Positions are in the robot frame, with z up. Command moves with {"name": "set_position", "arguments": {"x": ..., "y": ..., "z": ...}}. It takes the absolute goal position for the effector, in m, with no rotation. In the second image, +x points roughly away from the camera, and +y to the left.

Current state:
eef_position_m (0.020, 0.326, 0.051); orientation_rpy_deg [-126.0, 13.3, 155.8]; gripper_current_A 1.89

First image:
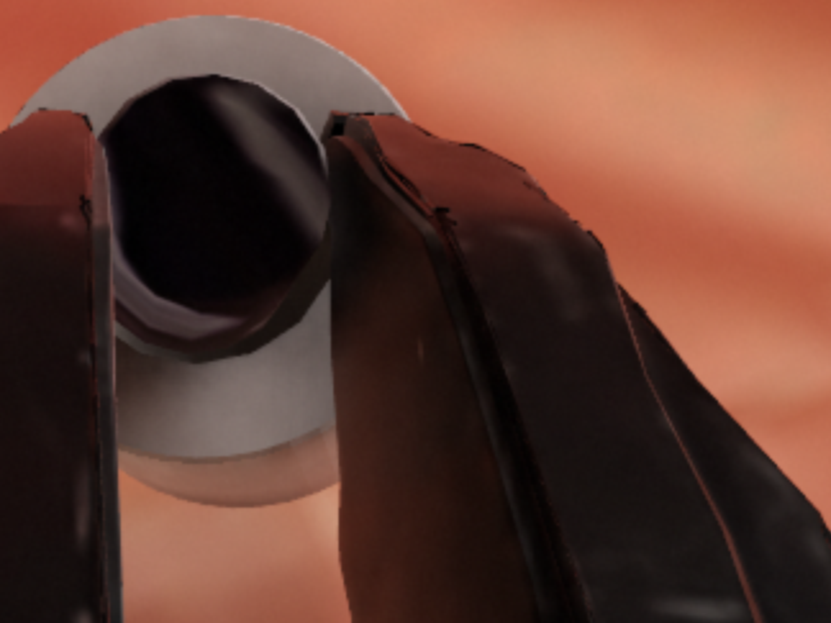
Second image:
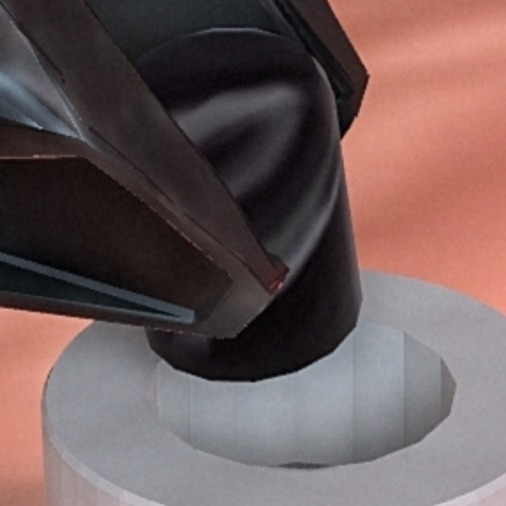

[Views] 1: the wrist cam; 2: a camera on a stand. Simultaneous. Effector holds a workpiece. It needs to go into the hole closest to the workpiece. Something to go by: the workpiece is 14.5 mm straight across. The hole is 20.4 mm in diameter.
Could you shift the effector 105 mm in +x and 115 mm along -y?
{"name": "set_position", "arguments": {"x": 0.125, "y": 0.211, "z": 0.051}}
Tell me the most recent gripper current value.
1.89 A
